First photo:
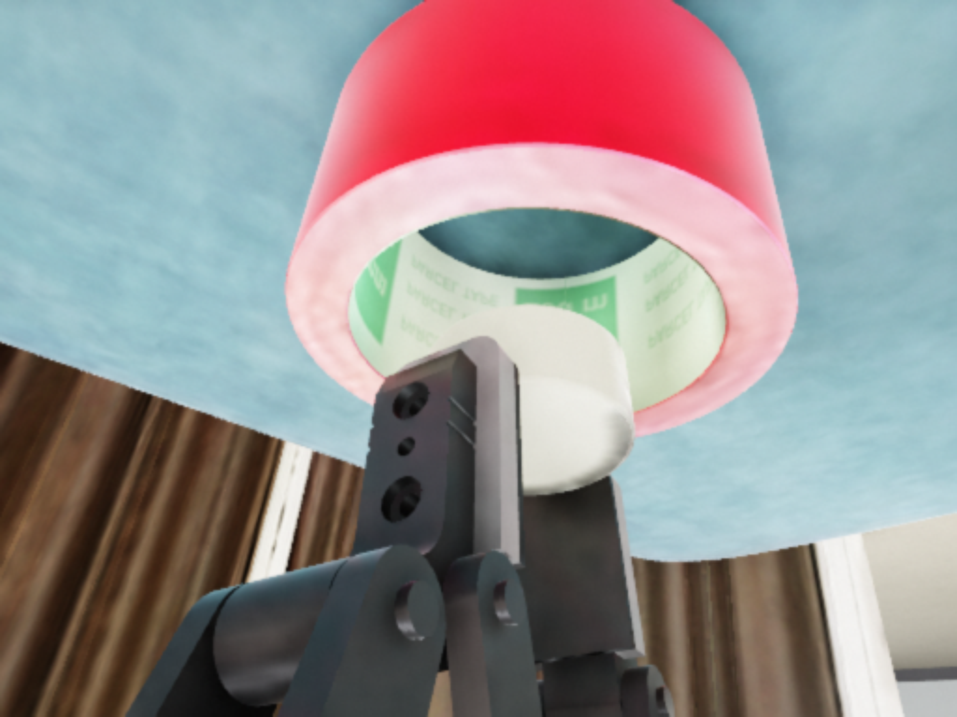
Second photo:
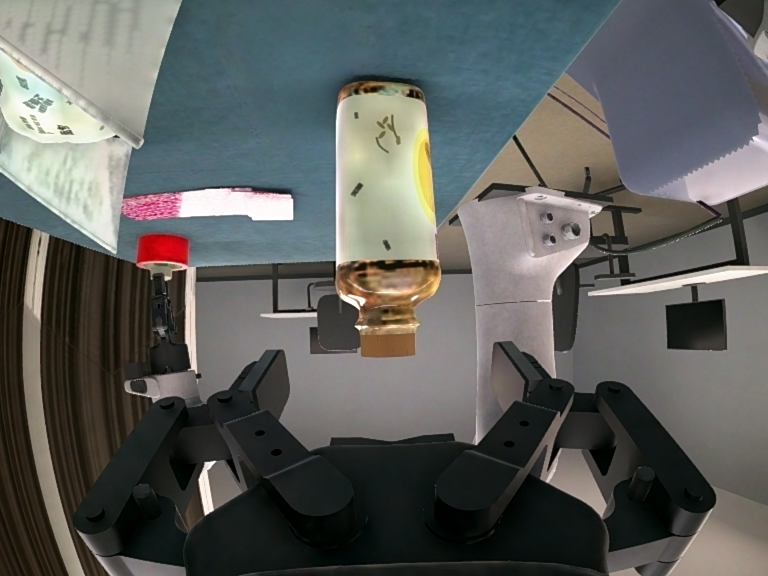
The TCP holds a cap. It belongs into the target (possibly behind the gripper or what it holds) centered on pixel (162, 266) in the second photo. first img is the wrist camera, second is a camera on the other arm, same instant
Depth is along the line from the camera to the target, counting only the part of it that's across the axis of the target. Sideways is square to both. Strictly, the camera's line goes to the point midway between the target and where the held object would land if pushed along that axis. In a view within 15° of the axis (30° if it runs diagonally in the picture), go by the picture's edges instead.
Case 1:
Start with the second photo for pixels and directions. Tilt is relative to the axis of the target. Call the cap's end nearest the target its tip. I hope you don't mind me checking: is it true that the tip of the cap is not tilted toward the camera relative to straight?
Yes
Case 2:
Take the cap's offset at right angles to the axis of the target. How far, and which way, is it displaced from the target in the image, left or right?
2.2 mm left
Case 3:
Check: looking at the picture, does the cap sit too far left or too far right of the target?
Too far left
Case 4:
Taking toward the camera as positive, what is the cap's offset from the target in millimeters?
-2.6 mm
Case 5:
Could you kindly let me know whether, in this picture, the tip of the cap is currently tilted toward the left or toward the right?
The tip is tilted toward the left.
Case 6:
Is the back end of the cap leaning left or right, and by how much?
Right, 5°
